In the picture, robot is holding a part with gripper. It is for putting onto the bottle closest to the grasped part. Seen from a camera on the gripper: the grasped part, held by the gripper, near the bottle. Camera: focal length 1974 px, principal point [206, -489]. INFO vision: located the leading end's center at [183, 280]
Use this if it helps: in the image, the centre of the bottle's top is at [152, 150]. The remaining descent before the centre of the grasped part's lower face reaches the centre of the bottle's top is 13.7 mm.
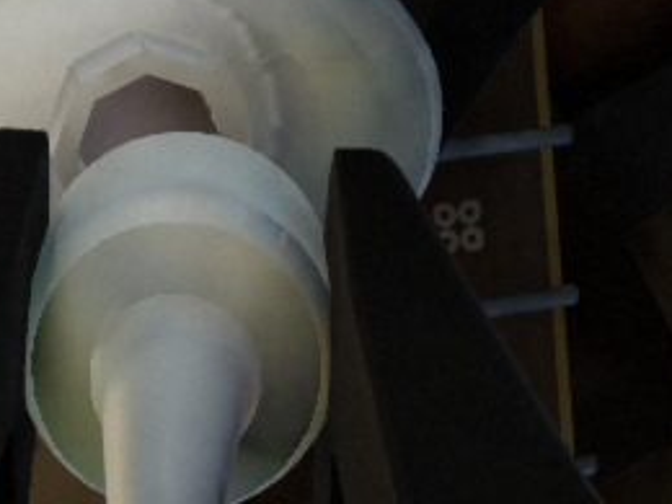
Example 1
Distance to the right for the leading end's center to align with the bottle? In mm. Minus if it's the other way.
-0.4
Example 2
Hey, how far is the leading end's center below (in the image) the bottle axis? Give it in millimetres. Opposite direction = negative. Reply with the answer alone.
4.1
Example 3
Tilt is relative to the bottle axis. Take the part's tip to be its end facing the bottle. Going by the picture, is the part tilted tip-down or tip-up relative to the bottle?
tip-up
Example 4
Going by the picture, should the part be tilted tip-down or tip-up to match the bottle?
tip-down
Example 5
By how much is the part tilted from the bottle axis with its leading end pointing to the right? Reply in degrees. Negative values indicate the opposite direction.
9
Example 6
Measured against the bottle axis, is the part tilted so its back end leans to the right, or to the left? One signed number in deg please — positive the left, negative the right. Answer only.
9
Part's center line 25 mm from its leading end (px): [165, 499]
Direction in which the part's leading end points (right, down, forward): [0.02, 0.01, 1.00]
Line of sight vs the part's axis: 21°
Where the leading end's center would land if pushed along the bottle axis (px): [157, 217]
